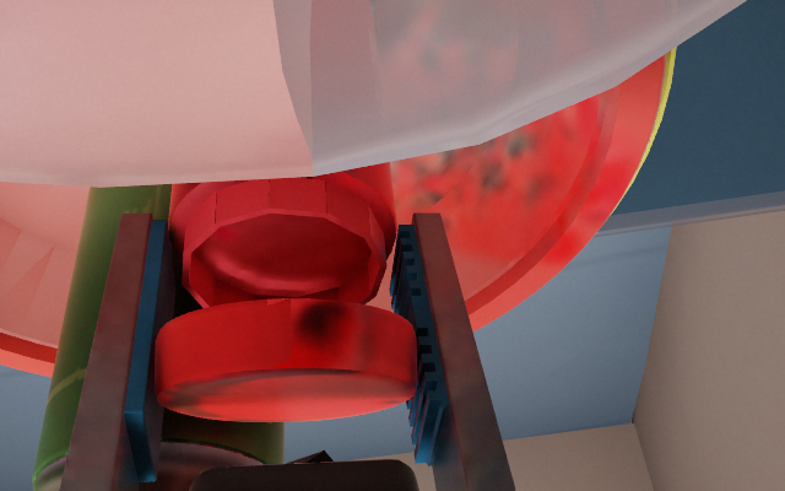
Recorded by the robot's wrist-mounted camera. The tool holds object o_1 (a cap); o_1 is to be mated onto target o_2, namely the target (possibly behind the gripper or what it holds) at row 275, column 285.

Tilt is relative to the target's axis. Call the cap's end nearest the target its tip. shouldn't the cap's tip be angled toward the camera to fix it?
no

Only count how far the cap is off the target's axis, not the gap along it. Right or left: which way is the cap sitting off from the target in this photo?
right

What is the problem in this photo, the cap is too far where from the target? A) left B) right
B

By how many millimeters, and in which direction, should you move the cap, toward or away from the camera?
3.7 mm away from the camera

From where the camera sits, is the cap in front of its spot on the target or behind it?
in front

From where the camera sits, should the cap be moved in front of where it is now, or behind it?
behind
